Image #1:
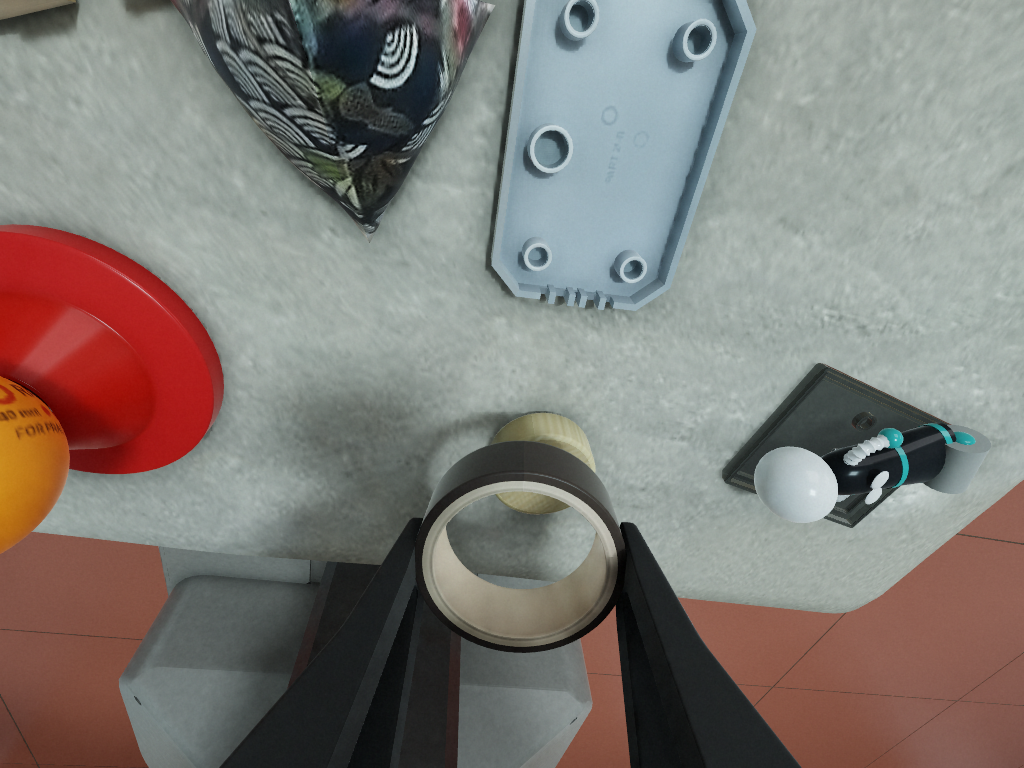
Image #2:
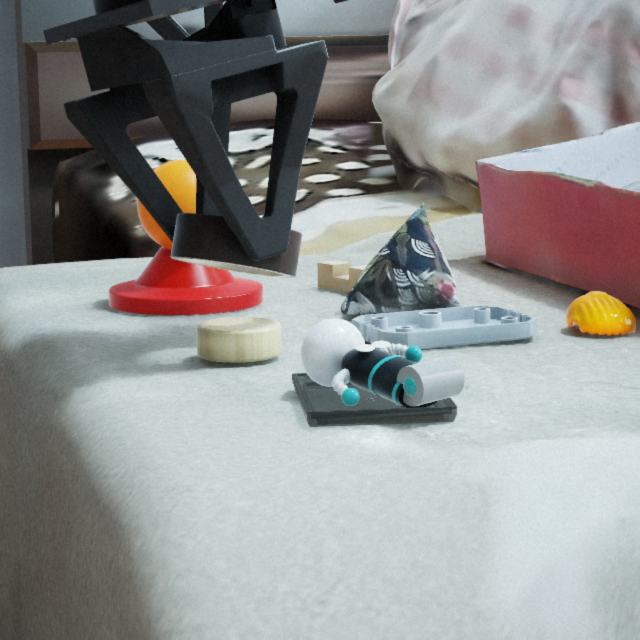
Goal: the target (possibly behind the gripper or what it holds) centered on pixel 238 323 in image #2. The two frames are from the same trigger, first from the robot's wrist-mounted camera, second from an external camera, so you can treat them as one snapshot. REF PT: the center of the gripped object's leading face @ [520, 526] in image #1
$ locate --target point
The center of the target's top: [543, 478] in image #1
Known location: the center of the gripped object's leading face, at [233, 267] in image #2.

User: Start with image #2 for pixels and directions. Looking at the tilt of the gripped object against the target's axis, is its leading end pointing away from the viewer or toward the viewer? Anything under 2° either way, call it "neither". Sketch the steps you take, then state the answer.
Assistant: If it were straight, the gripped object would be seen about 82° from end-on
It's seen about 93° from end-on
Its tail end leans 93 - 82 = 11° away from the viewer, so its leading end points toward the viewer
Answer: Toward

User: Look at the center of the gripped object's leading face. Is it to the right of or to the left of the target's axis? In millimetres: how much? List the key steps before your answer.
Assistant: Leading end at [233, 267], target at [238, 323]
Gap along the axis ≈ 20.4 mm
Pushed straight on, it lands at [234, 319]
Its miss has a component of 4.3 px to the left
Scale that way ≈ 2.6 px/mm
Offset = 4.3 / 2.6 = 1.7 mm
Answer: Left, 1.7 mm

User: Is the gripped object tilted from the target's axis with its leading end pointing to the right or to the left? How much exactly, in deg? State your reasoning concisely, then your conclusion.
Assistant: Leading end at [233, 267]
10 mm back along its center line: [237, 242]
If it were straight, that would be at [232, 241]
The difference has a component of 4.7 px to the right
At about 2.6 px/mm, that's 4.7 / 2.6 = 1.8 mm
Its tail end leans asin(1.8 / 10) = 10° that way, so its leading end points to the left
Answer: Left, 10°

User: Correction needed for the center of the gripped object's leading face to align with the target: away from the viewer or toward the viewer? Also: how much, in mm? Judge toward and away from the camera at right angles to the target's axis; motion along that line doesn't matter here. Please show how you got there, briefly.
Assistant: Image #2: leading end at [233, 267], target at [238, 323]
Image #1: leading end at [520, 526], target at [543, 478]
Let g be the gap along the axis, d the offset away from image #2's camera, and s the offset to the right in image #2
s ≈ -1.6 mm
In image #2 it looks 21.6 mm out along the axis: 0.98 g + 0.18 d = 21.6
In image #1 it looks -7.9 mm across the axis (right is positive): -0.8 d + 0.6 s = -7.9
Solving: g = 20.4 mm, d = 8.7 mm
Answer: Toward, 8.7 mm

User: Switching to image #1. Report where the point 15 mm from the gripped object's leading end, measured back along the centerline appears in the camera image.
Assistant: [519, 563]

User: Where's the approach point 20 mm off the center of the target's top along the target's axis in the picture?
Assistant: [552, 529]

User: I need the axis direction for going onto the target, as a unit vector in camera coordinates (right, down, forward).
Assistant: [-0.06, -0.52, 0.85]

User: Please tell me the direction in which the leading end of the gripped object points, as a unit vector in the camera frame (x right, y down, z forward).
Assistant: [0.03, -0.29, 0.96]

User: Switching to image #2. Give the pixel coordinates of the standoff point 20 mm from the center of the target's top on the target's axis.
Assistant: [237, 272]

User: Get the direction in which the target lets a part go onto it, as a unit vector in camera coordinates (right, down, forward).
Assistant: [0.02, 0.98, 0.18]

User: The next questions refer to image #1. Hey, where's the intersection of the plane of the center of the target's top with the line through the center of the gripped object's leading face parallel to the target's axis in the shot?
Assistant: [515, 472]
